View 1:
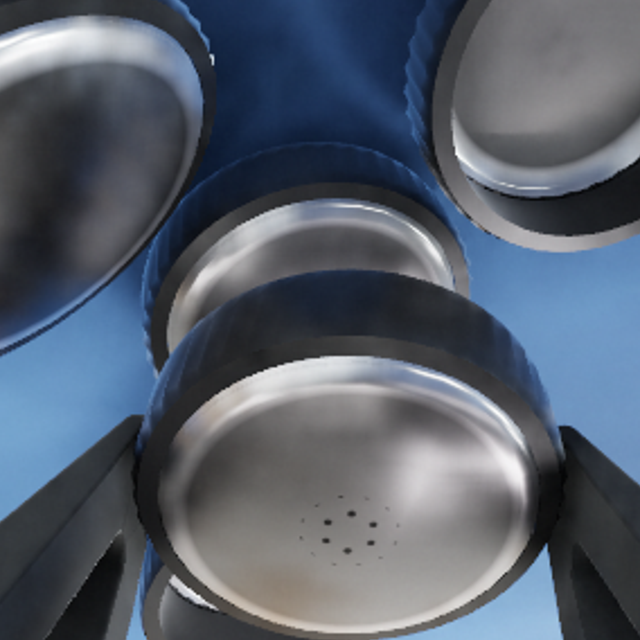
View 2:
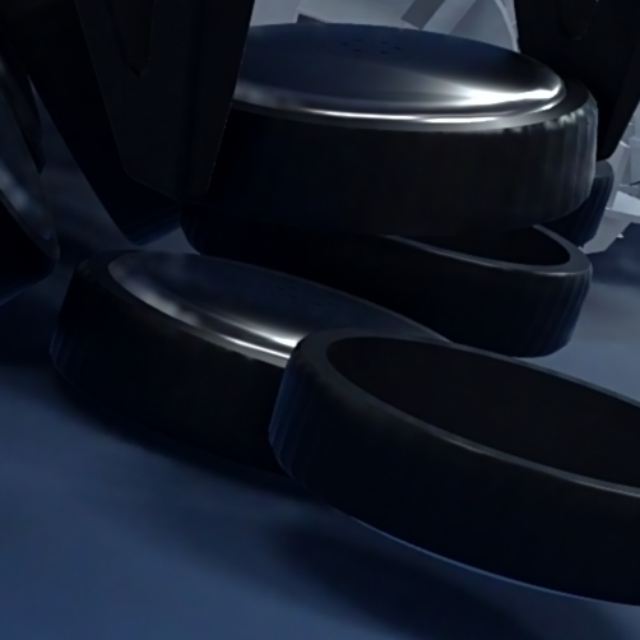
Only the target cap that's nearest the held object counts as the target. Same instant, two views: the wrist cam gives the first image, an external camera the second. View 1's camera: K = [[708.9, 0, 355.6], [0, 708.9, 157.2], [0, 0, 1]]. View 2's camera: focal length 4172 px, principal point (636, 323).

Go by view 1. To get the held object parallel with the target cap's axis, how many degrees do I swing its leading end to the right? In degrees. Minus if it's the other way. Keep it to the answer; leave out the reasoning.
-13
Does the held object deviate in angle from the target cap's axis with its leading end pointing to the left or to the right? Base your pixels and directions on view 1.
Right
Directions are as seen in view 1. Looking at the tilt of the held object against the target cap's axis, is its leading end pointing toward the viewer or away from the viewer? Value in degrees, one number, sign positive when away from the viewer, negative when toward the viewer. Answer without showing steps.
+6
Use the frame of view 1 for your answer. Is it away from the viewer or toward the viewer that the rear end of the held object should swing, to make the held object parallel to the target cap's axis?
Away
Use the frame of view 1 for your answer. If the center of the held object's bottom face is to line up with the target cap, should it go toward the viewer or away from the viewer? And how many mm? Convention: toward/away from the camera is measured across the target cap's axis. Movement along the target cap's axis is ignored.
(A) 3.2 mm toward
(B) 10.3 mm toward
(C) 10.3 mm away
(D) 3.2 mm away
A
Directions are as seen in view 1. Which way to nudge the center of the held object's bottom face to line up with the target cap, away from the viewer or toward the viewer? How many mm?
3.2 mm toward
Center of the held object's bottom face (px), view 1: (349, 432)
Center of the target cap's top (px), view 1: (322, 338)
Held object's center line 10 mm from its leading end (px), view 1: (349, 490)
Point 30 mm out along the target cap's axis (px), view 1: (369, 494)
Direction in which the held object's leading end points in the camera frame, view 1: [-0.01, -0.40, 0.92]
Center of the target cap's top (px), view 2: (304, 295)
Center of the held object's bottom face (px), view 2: (362, 174)
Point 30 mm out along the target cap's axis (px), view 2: (375, 69)
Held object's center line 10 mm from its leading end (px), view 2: (367, 96)
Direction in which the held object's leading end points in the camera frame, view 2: [-0.09, 0.96, 0.28]
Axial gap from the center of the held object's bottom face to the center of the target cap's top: 17.2 mm
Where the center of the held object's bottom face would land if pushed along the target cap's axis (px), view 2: (321, 304)
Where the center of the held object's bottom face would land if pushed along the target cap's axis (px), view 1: (325, 352)
